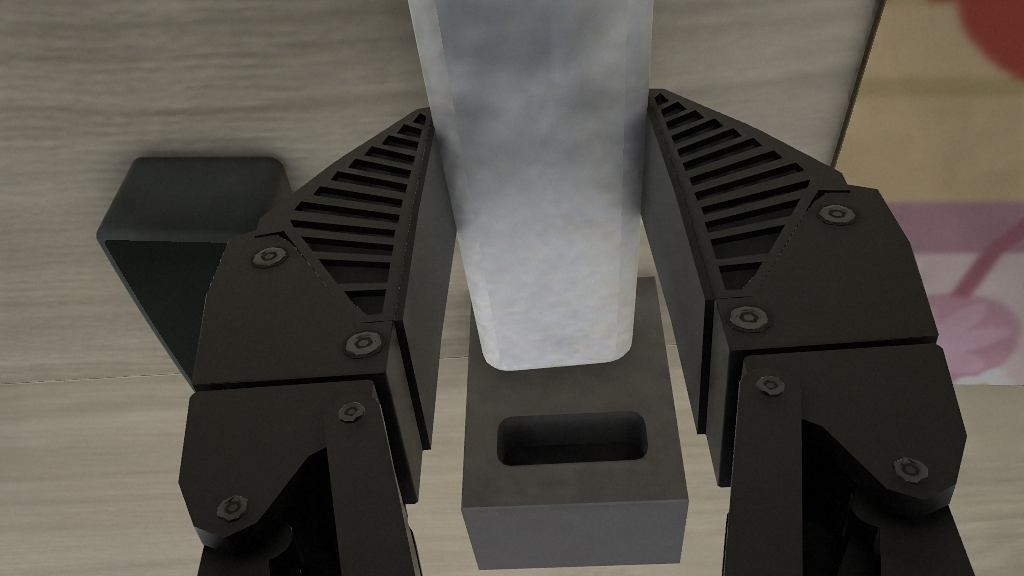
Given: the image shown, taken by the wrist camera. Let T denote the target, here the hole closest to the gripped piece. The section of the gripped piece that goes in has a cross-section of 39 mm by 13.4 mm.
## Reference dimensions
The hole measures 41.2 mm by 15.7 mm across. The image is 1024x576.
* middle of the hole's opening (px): [571, 437]
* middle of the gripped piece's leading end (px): [556, 351]
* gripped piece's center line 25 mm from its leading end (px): [552, 296]
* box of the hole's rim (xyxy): [496, 410, 649, 466]
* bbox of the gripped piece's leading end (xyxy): [495, 329, 618, 373]
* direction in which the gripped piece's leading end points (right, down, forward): [0.08, 0.60, 0.80]
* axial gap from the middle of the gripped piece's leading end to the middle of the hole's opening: 20.8 mm
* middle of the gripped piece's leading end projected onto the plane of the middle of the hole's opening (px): [560, 394]
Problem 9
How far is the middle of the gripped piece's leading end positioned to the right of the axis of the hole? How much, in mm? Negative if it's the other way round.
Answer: -2.2
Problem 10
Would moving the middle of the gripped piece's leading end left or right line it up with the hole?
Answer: right
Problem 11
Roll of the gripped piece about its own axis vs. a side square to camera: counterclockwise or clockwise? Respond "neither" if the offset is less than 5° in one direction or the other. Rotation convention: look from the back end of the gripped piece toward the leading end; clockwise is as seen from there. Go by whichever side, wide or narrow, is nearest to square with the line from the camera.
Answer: neither
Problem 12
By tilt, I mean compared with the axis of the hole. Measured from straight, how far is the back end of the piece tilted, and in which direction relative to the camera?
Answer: 4.6°, toward the camera
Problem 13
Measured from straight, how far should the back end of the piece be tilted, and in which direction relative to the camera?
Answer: 4.6°, away from the camera
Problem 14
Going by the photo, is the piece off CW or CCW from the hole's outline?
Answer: It's off 2.2° CCW.
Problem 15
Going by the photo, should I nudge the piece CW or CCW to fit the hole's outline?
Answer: Nudge it 2.2° CW.
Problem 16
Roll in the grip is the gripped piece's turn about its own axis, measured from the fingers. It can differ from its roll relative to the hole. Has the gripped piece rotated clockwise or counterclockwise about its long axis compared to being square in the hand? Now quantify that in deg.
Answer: 0.9° counterclockwise
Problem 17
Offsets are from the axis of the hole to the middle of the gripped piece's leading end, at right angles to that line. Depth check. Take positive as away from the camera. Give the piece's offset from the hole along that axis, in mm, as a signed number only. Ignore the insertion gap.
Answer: +14.4
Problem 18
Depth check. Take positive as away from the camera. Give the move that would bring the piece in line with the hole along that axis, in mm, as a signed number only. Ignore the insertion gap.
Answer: -14.4
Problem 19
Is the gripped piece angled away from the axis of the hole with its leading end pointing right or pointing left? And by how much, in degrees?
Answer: 0.3° left
